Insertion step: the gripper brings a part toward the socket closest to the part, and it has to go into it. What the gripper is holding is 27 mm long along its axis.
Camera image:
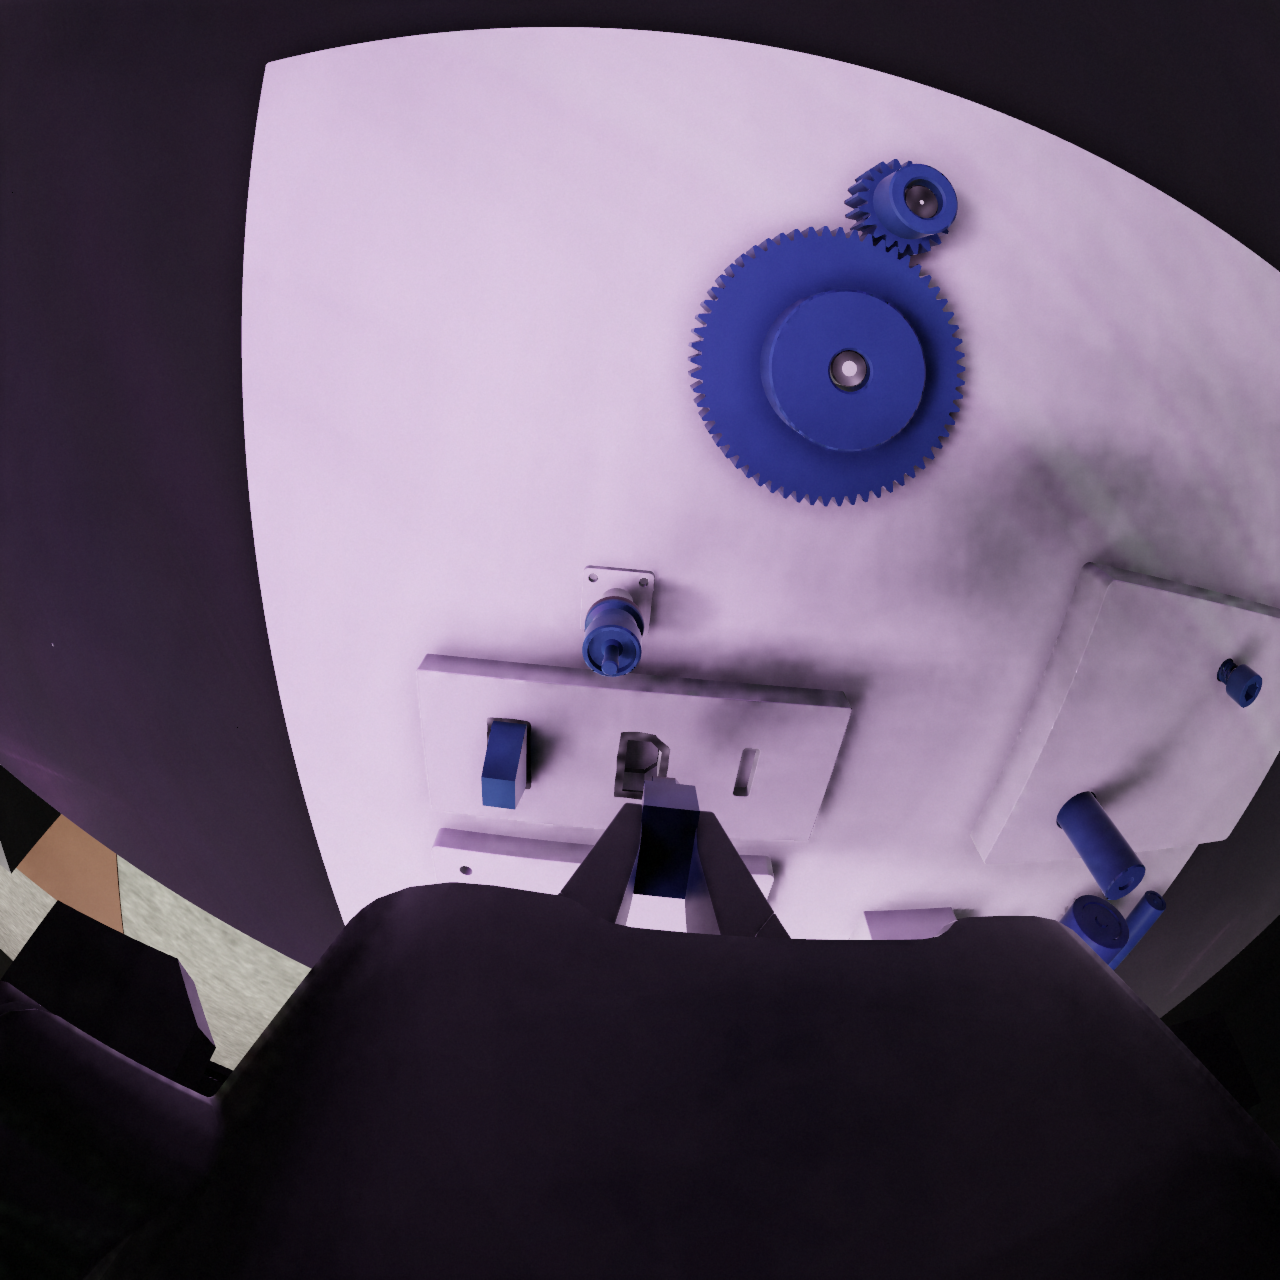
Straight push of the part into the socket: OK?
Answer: No. Swing the part's rear end 21° away from the camera, pivoting on its leading end. Shift the part 5.5 mm left and 1.7 mm away from the camera. Then guide it straight in.
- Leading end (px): (663, 808)
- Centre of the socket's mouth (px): (642, 767)
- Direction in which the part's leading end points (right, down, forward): [0.02, -0.11, 0.99]
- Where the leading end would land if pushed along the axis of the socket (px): (662, 762)
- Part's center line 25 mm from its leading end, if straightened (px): (665, 883)
